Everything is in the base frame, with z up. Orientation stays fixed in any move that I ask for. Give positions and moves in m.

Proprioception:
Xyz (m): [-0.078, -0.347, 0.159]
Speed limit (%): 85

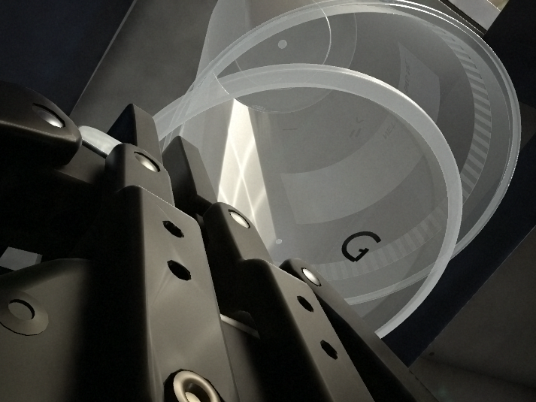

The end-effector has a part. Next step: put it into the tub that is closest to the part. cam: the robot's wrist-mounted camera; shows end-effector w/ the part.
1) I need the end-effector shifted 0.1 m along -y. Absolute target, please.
[-0.078, -0.447, 0.159]
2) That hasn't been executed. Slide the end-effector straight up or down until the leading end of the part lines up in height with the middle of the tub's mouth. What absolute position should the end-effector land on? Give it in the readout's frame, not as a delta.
[-0.078, -0.347, 0.148]
